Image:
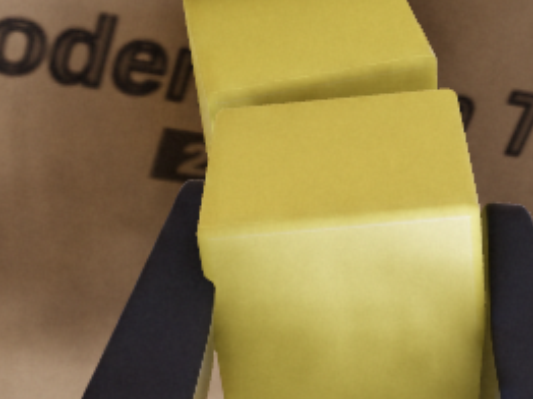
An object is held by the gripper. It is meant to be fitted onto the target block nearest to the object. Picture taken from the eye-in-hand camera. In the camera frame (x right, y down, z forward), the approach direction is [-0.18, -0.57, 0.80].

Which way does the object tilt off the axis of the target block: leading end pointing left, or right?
right
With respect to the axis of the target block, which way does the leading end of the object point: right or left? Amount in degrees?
9° right
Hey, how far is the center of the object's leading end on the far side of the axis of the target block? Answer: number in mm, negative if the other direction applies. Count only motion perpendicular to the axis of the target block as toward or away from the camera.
-0.4
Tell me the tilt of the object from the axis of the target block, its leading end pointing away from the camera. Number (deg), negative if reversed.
11
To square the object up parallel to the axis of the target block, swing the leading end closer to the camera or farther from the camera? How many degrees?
11° closer
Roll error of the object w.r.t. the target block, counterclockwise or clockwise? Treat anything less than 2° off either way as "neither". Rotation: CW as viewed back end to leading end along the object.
neither
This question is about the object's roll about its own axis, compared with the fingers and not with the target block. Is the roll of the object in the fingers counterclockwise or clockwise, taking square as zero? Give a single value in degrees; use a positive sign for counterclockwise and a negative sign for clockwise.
11
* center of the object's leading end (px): (345, 200)
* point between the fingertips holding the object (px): (330, 207)
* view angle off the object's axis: 30°
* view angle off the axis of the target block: 38°
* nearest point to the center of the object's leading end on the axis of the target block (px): (344, 204)
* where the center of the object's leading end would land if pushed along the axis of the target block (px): (333, 167)
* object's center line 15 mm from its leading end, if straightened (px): (376, 290)
